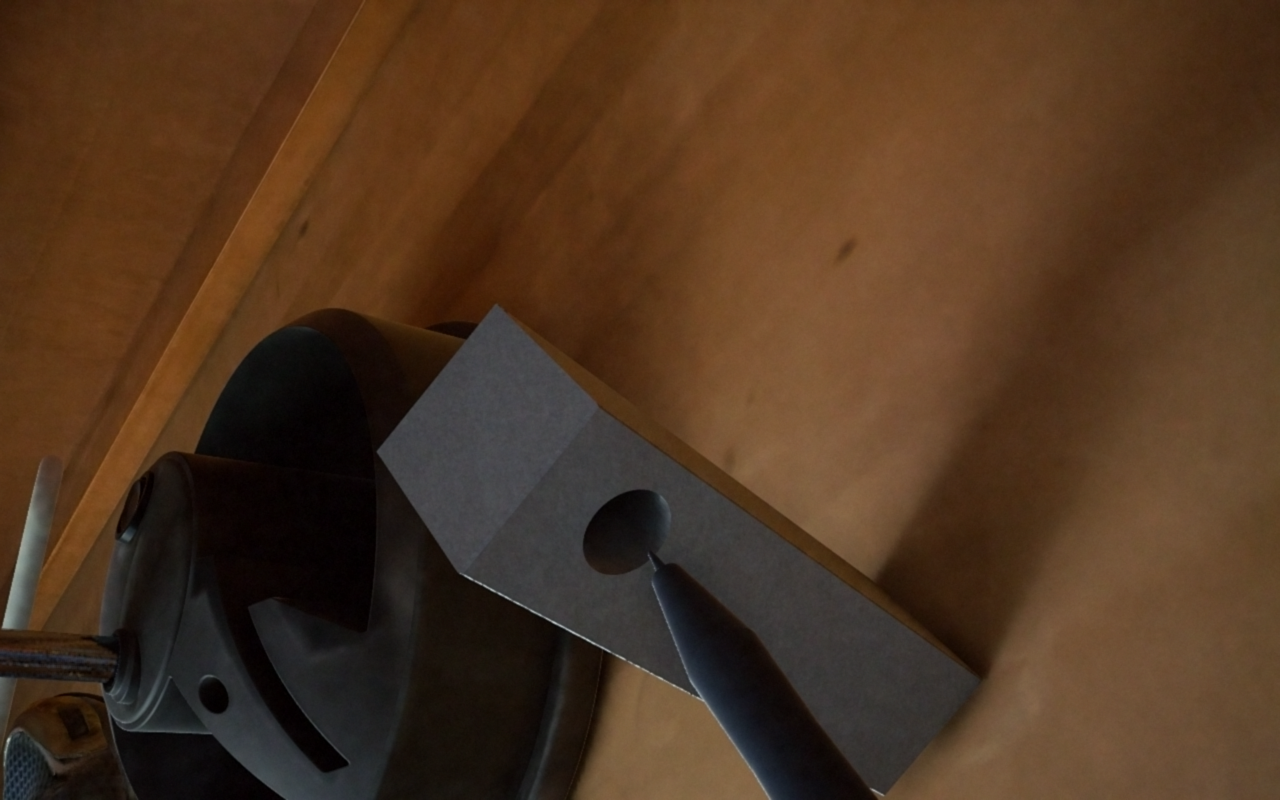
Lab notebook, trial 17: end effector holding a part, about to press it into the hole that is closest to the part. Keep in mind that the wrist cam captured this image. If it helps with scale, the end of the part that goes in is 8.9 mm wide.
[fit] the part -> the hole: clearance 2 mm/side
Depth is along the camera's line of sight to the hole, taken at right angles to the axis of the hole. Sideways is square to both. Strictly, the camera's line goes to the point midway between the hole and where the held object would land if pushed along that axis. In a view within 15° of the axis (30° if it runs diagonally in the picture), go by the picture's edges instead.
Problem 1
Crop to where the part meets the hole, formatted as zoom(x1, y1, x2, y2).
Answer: zoom(510, 370, 850, 710)
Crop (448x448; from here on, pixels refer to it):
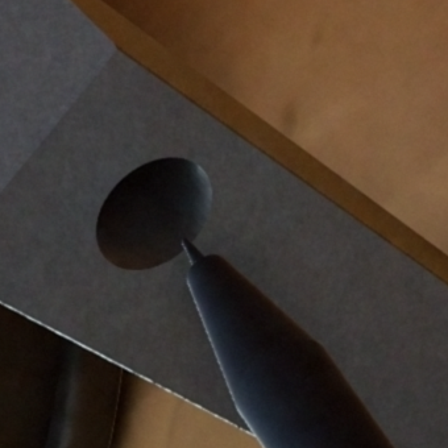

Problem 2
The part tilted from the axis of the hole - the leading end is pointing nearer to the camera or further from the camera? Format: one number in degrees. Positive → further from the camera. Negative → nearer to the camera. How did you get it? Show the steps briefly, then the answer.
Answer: Leading end at (183,239)
20 mm back along its center line: (282,381)
If it were straight, that would be at (299,366)
The difference has a component of 0.5 px further from the camera
At about 7.69 px/mm, that's 0.5 / 7.69 = 0.1 mm
Its rear end leans asin(0.1 / 20) = 0° that way
So: 0

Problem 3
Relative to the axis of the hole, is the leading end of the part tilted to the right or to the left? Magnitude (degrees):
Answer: Right, 5°

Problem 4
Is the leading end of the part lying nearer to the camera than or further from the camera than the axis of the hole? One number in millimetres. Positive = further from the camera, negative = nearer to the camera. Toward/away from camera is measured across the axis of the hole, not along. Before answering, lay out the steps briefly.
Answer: Leading end at (183,239), hole at (154,214)
Gap along the axis ≈ 10.5 mm
Pushed straight in, it lands at (132,181)
Its miss has a component of 39.5 px nearer to the camera
Scale that way ≈ 7.42 px/mm
Offset = 39.5 / 7.42 = 5.3 mm
So: -5.3

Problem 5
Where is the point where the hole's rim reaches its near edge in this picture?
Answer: (122,178)

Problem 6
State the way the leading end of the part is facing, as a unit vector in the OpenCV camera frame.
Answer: [-0.41, -0.50, 0.76]

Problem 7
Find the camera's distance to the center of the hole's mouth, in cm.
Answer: 16.9 cm

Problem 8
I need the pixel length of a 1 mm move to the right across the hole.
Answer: 10.1

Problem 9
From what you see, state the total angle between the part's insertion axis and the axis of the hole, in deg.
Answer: 5°
